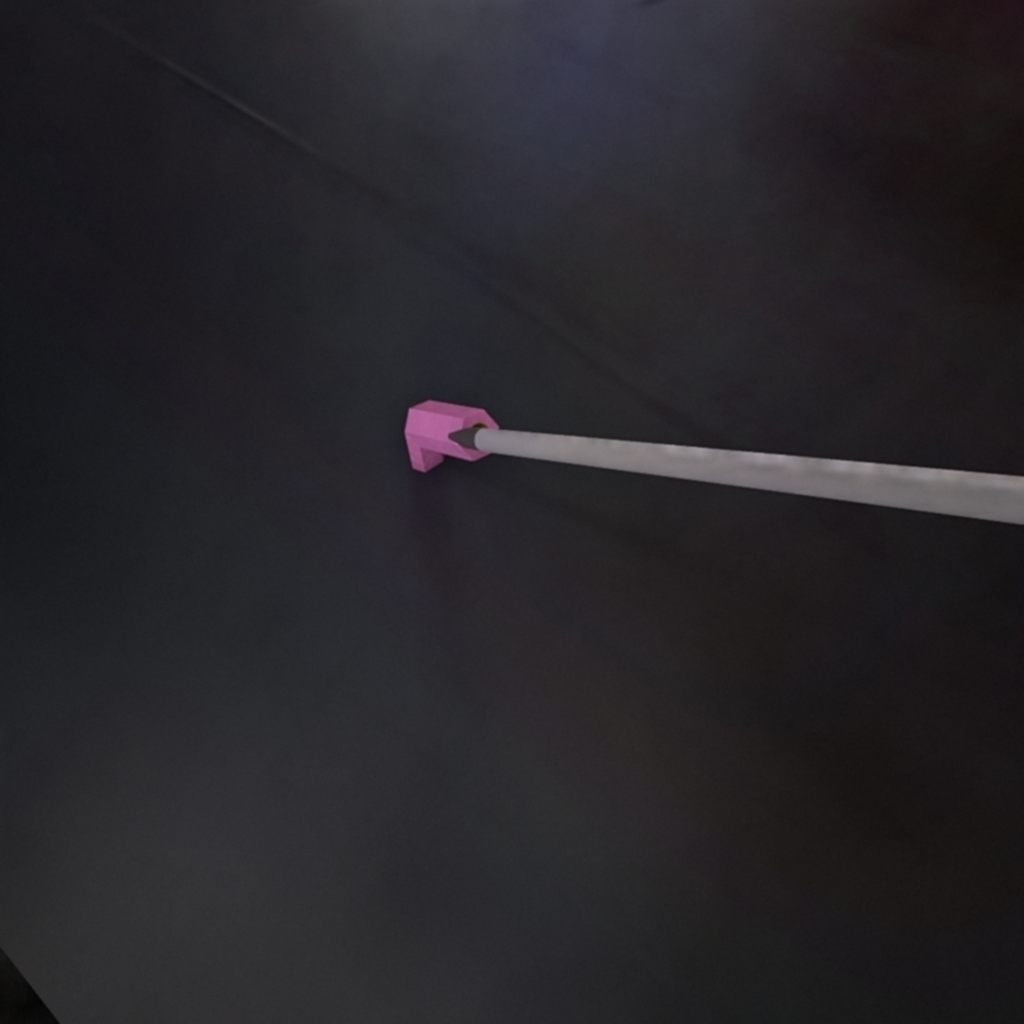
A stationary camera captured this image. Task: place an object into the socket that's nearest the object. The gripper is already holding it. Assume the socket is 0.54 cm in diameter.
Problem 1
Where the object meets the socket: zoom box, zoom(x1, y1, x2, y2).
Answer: zoom(370, 350, 540, 520)
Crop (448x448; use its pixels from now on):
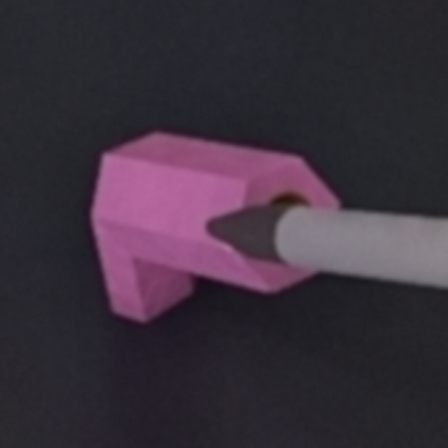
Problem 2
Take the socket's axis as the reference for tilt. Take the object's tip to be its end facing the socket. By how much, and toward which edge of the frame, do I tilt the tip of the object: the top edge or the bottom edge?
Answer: 3° toward the top edge
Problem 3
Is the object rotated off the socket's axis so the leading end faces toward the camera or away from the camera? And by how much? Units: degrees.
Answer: 4 degrees away
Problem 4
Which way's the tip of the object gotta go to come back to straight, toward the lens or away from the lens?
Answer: Toward
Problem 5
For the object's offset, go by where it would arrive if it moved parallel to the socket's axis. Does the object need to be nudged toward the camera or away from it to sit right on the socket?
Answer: Away from it
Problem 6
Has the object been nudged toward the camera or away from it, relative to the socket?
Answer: Toward it
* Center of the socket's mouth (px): [287, 225]
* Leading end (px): [210, 226]
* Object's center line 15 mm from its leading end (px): [312, 238]
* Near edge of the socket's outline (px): [261, 220]
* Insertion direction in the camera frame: [-0.61, -0.20, 0.77]
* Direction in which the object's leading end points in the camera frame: [-0.57, -0.14, 0.81]
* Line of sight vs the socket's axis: 36 degrees
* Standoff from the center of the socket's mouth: 0.22 cm
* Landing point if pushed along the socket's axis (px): [195, 223]
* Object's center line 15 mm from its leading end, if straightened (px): [319, 251]
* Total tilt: 5 degrees
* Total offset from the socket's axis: 0.92 cm
